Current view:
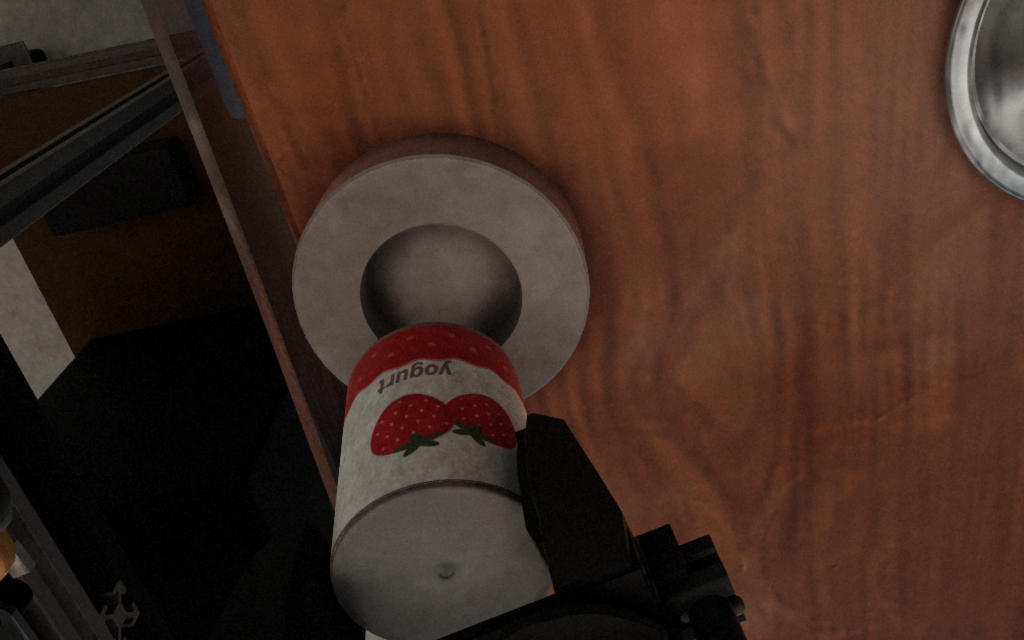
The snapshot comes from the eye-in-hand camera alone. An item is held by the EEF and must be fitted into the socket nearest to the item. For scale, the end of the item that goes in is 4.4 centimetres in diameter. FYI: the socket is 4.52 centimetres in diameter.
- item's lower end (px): [434, 393]
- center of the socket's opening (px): [441, 299]
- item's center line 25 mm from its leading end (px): [438, 456]
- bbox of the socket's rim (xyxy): [360, 223, 522, 367]
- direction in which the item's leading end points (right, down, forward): [-0.12, -0.51, 0.85]
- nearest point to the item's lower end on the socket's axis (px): [432, 352]
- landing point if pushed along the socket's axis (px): [442, 337]
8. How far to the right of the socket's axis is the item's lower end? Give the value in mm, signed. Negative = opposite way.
+1.9
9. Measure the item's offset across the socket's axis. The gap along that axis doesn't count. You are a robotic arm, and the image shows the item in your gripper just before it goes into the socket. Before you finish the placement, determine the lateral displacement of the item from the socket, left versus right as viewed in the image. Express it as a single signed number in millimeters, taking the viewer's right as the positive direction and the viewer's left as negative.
+1.9 mm
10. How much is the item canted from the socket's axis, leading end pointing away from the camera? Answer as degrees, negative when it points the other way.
0
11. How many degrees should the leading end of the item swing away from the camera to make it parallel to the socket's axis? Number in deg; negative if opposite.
0
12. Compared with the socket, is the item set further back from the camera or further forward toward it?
Further back
